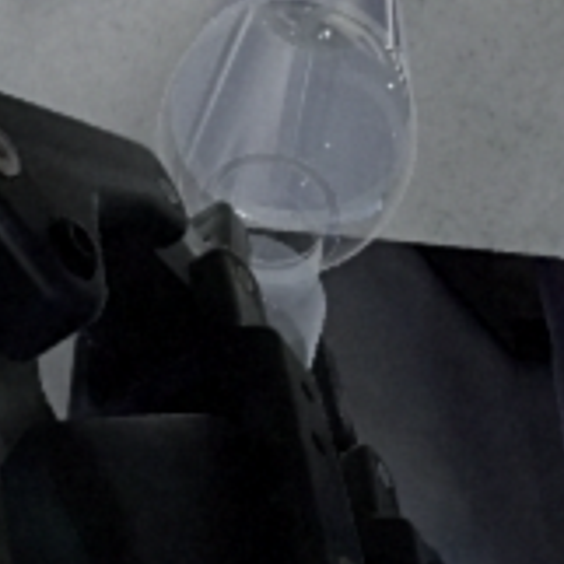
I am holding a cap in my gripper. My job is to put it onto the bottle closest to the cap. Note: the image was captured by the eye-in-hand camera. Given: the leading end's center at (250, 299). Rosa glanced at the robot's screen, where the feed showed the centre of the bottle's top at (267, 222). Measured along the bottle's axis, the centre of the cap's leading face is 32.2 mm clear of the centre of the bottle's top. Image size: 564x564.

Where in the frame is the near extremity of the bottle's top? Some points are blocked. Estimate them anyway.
(282, 156)
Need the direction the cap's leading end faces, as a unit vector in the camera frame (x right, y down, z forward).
[0.26, -0.56, 0.79]
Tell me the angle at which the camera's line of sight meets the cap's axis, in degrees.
37
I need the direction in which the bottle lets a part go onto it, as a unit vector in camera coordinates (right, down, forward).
[0.15, -0.55, 0.82]
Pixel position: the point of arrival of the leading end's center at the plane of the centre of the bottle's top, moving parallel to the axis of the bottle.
(268, 222)
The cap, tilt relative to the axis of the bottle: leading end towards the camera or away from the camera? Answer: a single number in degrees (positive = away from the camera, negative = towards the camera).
-3
